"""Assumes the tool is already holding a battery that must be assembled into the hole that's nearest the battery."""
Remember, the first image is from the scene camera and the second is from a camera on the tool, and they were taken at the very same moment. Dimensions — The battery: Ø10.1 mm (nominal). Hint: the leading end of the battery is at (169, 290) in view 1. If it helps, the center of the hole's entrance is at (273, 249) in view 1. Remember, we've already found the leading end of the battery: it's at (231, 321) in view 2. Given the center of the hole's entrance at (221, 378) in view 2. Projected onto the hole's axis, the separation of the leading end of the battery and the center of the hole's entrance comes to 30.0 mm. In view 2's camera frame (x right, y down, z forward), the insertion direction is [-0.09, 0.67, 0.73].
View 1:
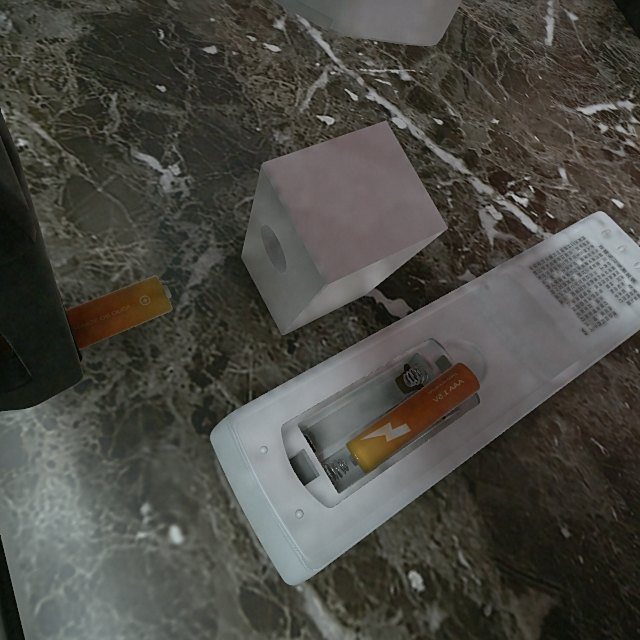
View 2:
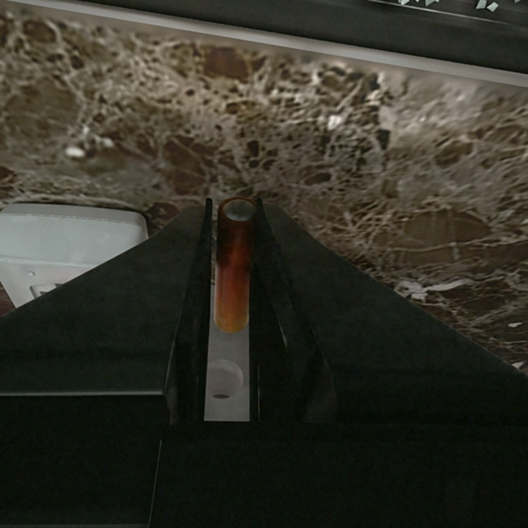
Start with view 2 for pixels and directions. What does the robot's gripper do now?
Shift the battery 2 mm left and 2 mm toward the camera. Then guide it straight in.
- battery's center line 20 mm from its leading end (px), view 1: (91, 322)
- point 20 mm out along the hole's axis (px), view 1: (206, 277)
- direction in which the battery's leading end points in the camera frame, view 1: [0.85, -0.41, 0.32]
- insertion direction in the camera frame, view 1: [0.85, -0.42, 0.33]
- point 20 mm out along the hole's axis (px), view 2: (223, 346)
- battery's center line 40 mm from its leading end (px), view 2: (239, 221)
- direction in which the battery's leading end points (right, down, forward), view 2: [-0.10, 0.68, 0.73]
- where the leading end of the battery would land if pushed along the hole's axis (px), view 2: (227, 372)
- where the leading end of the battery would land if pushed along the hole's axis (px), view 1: (269, 248)
